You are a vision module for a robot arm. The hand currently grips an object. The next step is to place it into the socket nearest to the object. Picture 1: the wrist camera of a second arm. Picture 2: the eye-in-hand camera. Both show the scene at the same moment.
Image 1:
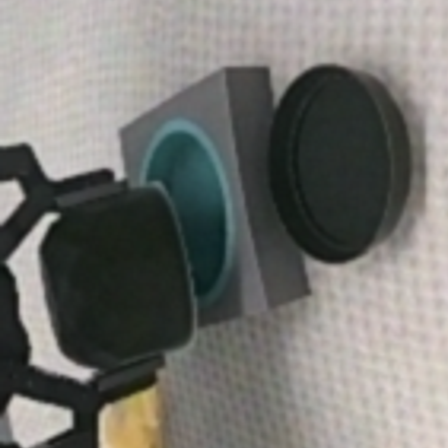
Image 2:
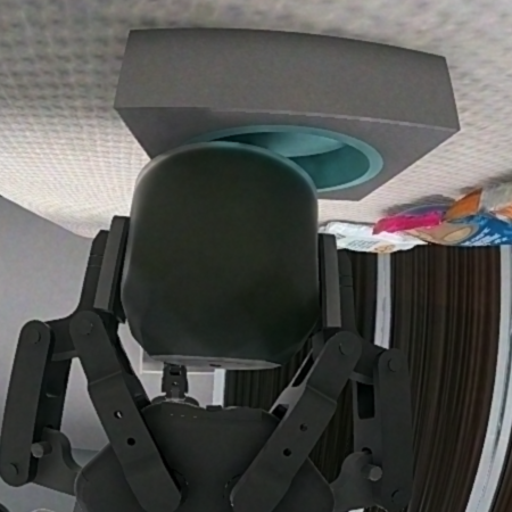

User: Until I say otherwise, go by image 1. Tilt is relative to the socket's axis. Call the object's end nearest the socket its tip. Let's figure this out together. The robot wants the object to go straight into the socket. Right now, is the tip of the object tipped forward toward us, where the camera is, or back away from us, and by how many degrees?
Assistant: Forward toward us, 19 degrees.
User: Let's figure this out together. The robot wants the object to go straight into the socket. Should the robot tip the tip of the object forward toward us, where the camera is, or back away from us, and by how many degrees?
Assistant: Back away from us, 19 degrees.
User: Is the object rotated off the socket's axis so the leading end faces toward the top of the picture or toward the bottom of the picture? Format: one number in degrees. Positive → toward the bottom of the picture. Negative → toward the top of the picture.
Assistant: 0
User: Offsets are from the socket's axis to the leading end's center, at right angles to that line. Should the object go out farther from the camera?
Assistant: Yes
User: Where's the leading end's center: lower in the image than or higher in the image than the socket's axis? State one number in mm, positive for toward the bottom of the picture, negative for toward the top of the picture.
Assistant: 20.8
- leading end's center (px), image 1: (171, 265)
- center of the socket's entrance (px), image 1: (182, 215)
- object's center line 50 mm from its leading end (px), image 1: (79, 292)
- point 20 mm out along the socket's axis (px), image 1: (151, 222)
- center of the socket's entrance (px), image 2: (276, 168)
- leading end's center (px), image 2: (225, 201)
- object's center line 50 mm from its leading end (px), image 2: (218, 321)
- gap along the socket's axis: 14.7 mm
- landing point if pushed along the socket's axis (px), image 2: (227, 168)
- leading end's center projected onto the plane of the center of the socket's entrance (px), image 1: (194, 259)
